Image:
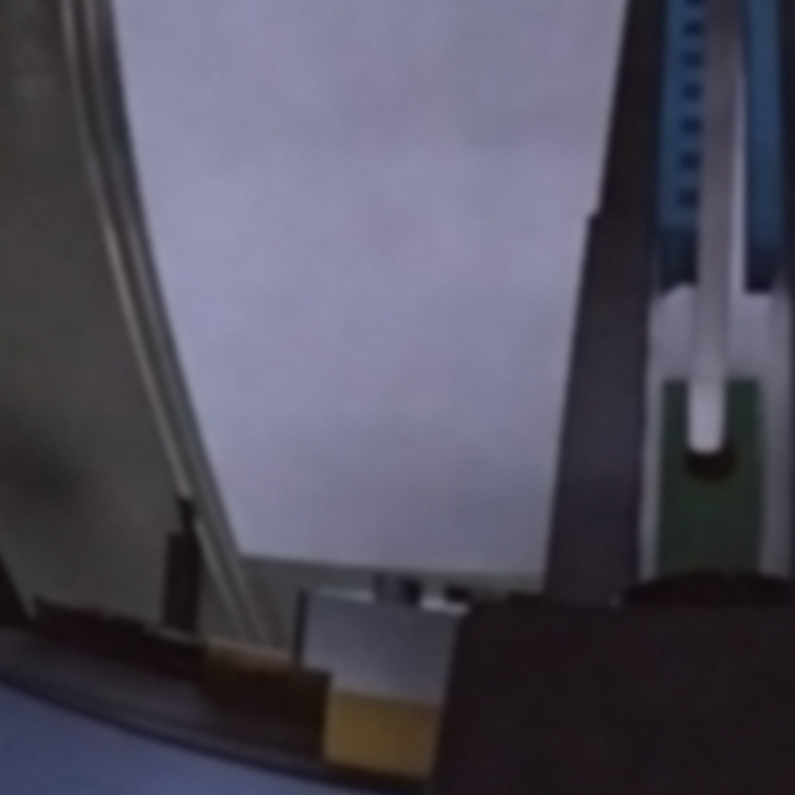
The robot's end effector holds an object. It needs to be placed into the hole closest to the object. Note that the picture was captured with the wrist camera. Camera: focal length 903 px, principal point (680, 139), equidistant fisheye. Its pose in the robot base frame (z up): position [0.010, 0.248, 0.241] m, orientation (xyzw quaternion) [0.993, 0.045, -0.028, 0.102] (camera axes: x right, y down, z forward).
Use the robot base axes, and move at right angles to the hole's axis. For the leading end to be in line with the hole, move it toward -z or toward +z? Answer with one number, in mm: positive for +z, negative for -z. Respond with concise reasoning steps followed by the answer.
Move to the right ≈ 0.8 mm, along [0.98, 0.18, -0.09]
Move away from the viewer ≈ 5.0 mm, along [-0.15, 0.39, -0.91]
z: 0.8 × -0.09 + 5.0 × -0.91 = -4.6 mm
Answer: -4.6
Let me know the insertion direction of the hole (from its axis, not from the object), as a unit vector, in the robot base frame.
[0.13, -0.90, -0.41]
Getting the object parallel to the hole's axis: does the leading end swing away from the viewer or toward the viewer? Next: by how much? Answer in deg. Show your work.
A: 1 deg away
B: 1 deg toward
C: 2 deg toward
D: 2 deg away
If it were straight, the object would be seen about 35° from end-on
It's seen about 33° from end-on
Its back end leans 35 - 33 = 2° toward the viewer, so its leading end points away from the viewer
Answer: C
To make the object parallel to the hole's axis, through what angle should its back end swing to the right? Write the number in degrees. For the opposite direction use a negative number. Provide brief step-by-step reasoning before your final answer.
Leading end at (705, 439)
50 mm back along its center line: (710, 286)
If it were straight, that would be at (688, 277)
The difference has a component of 21.1 px to the right
At about 5.62 px/mm, that's 21.1 / 5.62 = 3.8 mm
Its back end leans asin(3.8 / 50) = 4° that way, so its leading end points to the left
Answer: -4
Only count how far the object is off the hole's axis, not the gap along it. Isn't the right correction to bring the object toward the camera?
No
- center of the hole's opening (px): (710, 458)
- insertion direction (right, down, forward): [0.08, 0.81, 0.58]
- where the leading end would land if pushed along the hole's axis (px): (709, 476)
